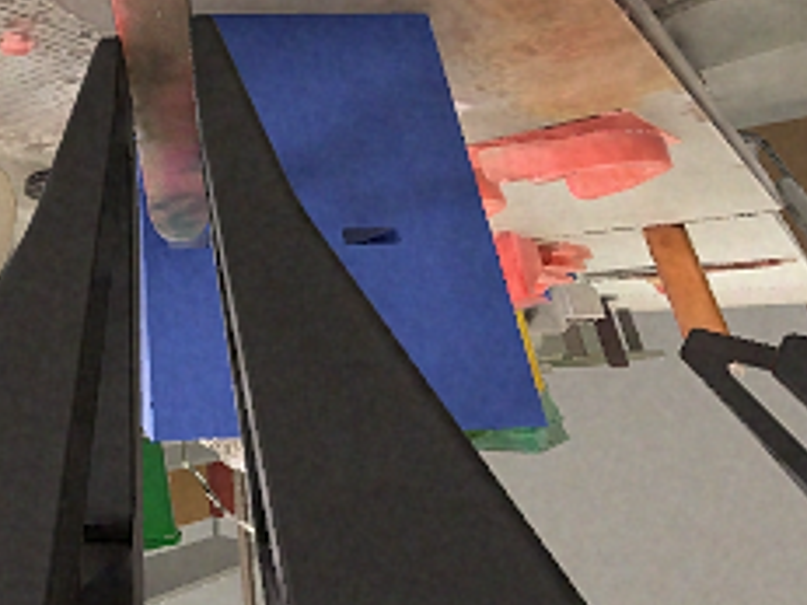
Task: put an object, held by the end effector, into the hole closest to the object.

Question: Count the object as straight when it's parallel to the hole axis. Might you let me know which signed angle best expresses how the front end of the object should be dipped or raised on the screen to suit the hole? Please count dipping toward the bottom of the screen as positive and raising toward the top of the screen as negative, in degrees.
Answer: -19°
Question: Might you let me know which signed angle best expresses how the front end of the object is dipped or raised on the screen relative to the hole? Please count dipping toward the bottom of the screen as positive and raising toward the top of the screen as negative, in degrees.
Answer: +19°
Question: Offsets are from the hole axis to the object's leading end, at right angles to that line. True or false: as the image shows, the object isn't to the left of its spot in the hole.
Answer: False
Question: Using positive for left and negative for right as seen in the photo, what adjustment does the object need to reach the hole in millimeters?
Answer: -3.6 mm
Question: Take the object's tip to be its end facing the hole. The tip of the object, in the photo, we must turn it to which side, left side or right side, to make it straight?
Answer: left
